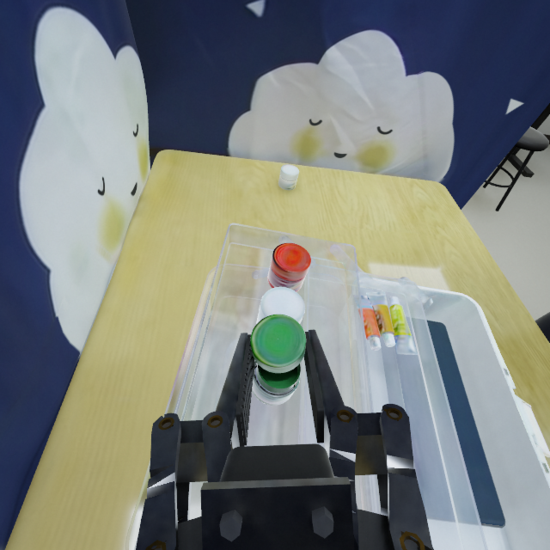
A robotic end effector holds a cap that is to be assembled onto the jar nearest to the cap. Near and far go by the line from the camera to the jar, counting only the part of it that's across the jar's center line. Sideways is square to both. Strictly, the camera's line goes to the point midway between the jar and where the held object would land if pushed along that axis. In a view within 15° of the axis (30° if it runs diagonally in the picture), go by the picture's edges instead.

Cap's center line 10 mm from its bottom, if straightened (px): (281, 338)
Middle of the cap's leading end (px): (278, 345)
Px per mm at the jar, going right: 1.6

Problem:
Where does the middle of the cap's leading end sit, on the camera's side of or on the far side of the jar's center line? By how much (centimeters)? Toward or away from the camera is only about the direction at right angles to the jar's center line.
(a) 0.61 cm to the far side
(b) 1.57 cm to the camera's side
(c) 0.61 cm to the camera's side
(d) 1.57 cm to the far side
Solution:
a
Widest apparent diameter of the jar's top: 44 px
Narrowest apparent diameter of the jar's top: 41 px

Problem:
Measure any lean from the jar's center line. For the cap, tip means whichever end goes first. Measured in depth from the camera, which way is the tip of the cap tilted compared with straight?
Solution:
Away from the camera

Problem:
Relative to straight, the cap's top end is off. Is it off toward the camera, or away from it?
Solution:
toward
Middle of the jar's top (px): (279, 366)
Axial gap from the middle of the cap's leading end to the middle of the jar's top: 1.37 cm
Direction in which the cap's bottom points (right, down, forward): [0.05, 0.55, 0.83]

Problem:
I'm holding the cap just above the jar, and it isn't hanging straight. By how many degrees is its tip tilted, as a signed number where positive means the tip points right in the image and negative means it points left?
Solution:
9.0°

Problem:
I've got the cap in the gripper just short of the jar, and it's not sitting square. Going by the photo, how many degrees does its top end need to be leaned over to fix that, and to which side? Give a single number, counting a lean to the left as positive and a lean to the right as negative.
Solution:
-9.0°
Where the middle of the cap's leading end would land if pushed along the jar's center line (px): (275, 354)
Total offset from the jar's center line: 0.82 cm
